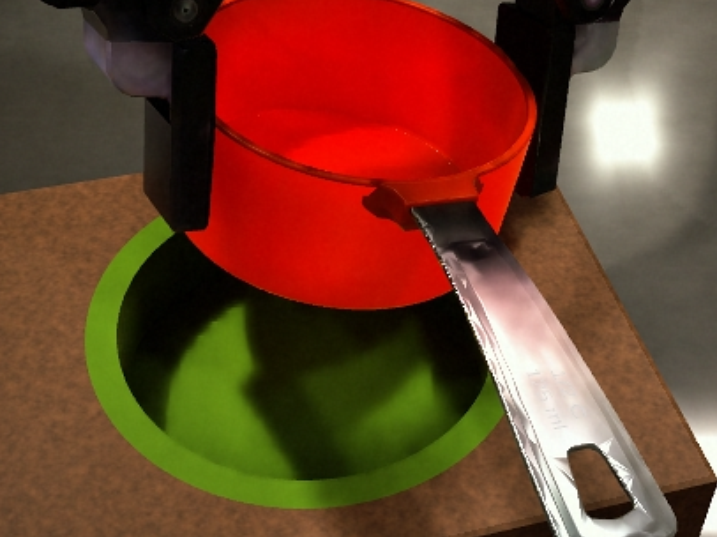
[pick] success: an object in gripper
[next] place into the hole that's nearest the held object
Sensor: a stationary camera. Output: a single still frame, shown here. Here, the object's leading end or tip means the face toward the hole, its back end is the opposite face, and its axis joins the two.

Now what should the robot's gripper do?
Tilt the object's back end 7 deg to the left and 7 deg nearer to the camera, pivoting on its leading end. Shift the object 5.1 mm to the left and 28.6 mm nearer to the camera. Then push it straight in.
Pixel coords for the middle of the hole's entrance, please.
(306, 324)
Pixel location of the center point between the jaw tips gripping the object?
(353, 231)
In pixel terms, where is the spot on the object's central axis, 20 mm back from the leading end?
(348, 129)
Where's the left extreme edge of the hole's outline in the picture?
(114, 321)
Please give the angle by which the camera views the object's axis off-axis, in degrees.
54 deg
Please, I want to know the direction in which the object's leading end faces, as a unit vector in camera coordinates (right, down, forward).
[-0.19, 0.78, 0.60]
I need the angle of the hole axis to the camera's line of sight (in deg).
42 deg
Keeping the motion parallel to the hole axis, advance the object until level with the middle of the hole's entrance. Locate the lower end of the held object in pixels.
(332, 227)
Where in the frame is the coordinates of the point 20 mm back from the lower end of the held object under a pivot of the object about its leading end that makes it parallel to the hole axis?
(335, 135)
